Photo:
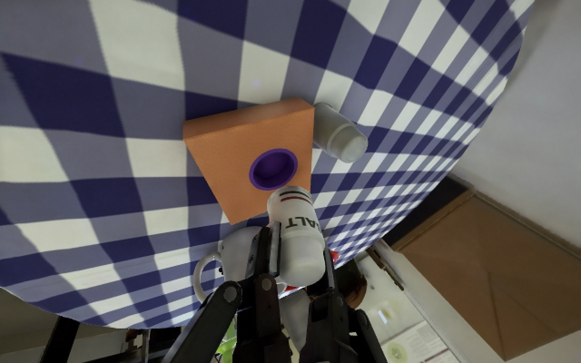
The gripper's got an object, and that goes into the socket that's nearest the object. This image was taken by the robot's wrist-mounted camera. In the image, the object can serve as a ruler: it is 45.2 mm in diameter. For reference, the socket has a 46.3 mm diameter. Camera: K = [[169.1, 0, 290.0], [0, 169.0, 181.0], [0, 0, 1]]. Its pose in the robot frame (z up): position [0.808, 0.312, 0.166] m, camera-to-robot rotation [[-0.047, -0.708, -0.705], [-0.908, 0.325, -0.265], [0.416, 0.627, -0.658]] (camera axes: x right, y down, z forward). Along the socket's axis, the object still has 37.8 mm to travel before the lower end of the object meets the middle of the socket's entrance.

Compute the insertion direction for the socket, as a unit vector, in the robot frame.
[0.00, 0.00, -1.00]

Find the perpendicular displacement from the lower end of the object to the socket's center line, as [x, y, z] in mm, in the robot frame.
[13.9, 0.1, 0.0]

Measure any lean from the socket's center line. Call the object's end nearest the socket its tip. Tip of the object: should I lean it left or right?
Left.

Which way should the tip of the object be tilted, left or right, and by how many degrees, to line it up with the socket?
Left, 12 degrees

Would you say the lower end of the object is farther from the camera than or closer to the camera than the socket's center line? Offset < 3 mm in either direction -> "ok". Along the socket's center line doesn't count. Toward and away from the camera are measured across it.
Farther

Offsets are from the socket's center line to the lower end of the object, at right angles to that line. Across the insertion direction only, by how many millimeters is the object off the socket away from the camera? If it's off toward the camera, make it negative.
+13.4 mm

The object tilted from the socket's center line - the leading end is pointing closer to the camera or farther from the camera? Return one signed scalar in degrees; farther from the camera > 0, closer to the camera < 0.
18

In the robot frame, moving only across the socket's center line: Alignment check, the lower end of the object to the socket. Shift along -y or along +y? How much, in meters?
+y, 0.0001 m

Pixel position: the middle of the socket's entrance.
(274, 171)

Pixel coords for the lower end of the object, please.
(290, 204)

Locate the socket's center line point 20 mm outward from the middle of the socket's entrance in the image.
(281, 183)

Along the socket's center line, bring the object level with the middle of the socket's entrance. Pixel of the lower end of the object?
(276, 180)

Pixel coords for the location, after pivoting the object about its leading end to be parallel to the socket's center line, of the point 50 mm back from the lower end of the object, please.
(316, 250)

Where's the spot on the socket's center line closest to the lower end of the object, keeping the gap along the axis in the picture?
(289, 195)
